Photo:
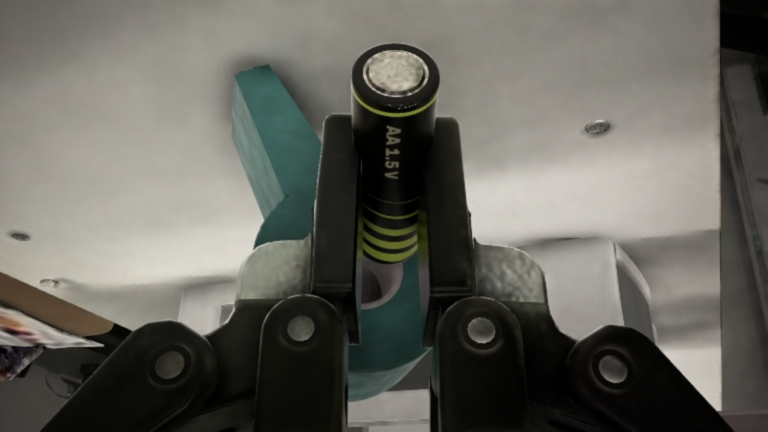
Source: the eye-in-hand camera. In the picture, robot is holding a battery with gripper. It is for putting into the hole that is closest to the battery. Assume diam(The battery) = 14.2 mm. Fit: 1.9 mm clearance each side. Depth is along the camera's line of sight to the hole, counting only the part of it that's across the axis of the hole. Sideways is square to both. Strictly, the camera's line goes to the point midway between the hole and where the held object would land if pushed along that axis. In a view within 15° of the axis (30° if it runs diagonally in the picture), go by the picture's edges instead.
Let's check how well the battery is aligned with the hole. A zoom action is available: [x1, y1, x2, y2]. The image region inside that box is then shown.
[200, 40, 530, 370]
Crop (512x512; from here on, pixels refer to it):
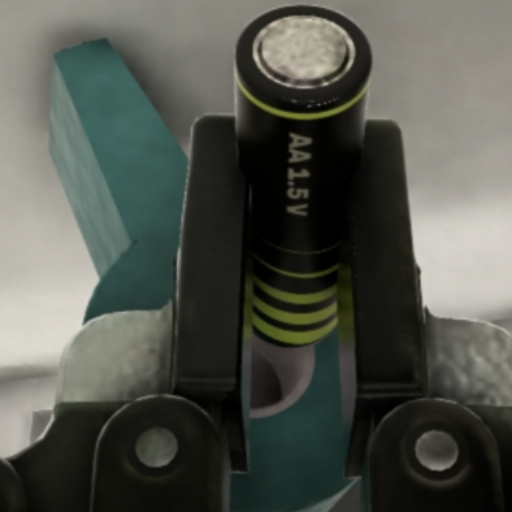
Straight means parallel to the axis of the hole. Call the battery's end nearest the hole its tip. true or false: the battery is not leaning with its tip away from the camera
true
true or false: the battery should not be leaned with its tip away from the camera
false
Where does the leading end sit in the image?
[290, 311]
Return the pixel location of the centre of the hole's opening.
[247, 351]
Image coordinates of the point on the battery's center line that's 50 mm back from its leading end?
[303, 53]
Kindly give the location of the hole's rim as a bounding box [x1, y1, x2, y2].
[187, 297, 305, 409]
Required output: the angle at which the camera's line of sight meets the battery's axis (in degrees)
32°
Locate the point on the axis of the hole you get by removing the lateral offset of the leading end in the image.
[268, 306]
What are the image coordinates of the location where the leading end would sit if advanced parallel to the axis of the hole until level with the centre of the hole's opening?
[267, 356]
